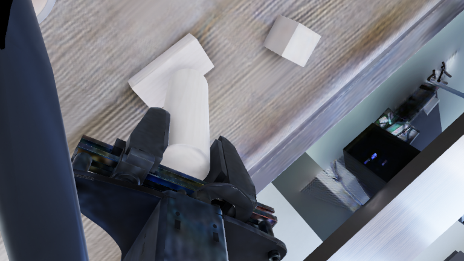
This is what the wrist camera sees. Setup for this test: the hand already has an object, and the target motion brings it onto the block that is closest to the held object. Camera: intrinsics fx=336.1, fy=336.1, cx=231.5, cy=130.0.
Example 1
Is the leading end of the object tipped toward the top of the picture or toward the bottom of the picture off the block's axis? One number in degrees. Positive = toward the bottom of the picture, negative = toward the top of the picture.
0
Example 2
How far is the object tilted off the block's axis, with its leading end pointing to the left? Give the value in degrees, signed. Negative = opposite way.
-23
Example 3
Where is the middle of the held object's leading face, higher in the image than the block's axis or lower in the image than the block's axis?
Lower
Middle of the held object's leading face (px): (188, 86)
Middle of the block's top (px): (174, 77)
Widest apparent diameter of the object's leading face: 40 px
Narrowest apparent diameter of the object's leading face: 35 px
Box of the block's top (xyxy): [131, 37, 214, 113]
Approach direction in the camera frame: [-0.45, -0.50, 0.74]
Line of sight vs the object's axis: 27°
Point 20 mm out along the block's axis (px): (183, 87)
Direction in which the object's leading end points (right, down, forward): [-0.07, -0.56, 0.82]
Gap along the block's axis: 14.5 mm
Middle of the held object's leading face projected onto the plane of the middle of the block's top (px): (181, 79)
